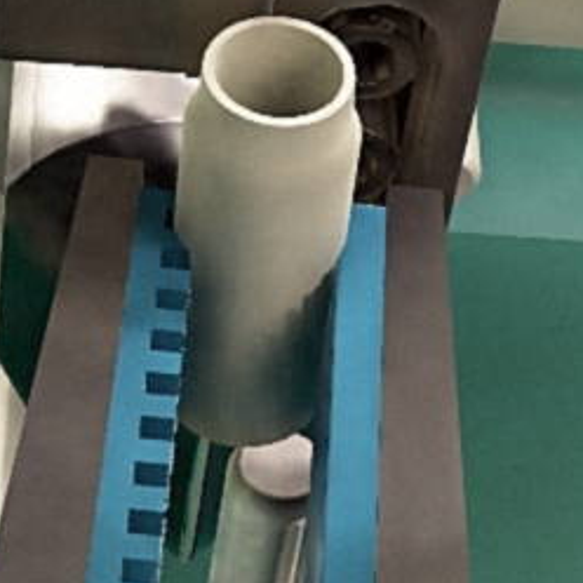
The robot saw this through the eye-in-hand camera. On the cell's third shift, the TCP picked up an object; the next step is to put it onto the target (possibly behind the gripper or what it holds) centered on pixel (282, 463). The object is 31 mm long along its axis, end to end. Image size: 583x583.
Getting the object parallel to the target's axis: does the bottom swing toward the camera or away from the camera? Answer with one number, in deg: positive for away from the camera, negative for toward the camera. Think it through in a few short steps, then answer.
Bottom at [241, 387]
30 mm back along its center line: [278, 76]
If it were straight, that would be at [294, 69]
The difference has a component of 9.4 px toward the camera
At about 11.48 px/mm, that's 9.4 / 11.48 = 0.8 mm
Its top leans asin(0.8 / 30) = 2° that way, so its bottom points away from the camera
Answer: -2
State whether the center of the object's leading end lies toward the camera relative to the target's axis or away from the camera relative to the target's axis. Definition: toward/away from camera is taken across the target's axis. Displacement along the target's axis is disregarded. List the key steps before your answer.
Bottom at [241, 387], target at [282, 463]
Gap along the axis ≈ 5.6 mm
Pushed straight on, it lands at [232, 438]
Its miss has a component of 15.3 px away from the camera
Scale that way ≈ 11.28 px/mm
Offset = 15.3 / 11.28 = 1.4 mm
Answer: Away
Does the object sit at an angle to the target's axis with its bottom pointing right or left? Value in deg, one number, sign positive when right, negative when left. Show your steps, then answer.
Bottom at [241, 387]
30 mm back along its center line: [278, 76]
If it were straight, that would be at [294, 69]
The difference has a component of 14.3 px left
At about 16.61 px/mm, that's 14.3 / 16.61 = 0.9 mm
Its top leans asin(0.9 / 30) = 2° that way, so its bottom points right
Answer: +2
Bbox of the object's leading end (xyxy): [160, 325, 321, 451]
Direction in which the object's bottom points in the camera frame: [-0.08, 0.65, 0.75]
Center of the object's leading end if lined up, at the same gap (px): [292, 412]
